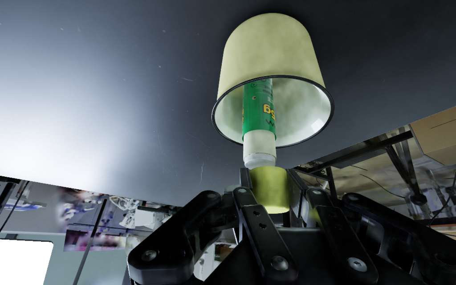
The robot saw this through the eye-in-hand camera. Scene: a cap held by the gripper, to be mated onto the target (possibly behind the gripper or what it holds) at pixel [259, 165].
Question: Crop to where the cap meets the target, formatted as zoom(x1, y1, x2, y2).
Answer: zoom(210, 140, 310, 240)
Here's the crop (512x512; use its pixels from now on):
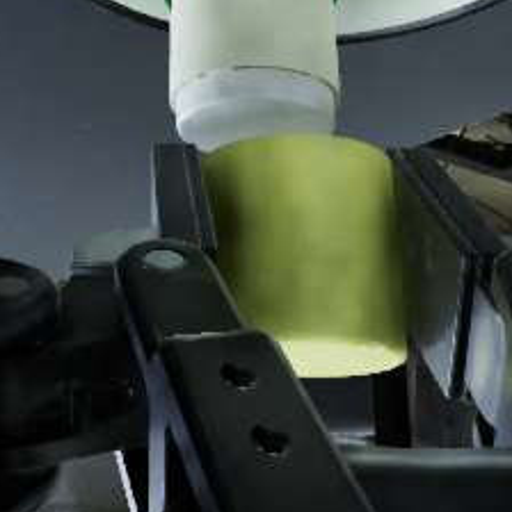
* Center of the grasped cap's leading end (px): (292, 168)
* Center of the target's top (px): (254, 131)
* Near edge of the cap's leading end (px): (293, 132)
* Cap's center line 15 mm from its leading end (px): (297, 261)
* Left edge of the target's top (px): (176, 132)
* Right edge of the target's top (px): (335, 130)
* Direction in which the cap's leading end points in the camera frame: [0.05, -0.88, 0.47]
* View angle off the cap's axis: 70 degrees
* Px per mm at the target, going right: 6.4
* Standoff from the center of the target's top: 4 mm
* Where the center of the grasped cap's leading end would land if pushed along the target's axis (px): (291, 143)

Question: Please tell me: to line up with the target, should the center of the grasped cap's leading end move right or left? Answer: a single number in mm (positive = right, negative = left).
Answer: -6

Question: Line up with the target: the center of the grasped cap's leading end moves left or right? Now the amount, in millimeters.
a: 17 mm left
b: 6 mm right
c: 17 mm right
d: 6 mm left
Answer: d

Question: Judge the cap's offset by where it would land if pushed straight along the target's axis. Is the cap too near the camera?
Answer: No

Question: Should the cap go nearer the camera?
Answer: Yes
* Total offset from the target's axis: 8 mm
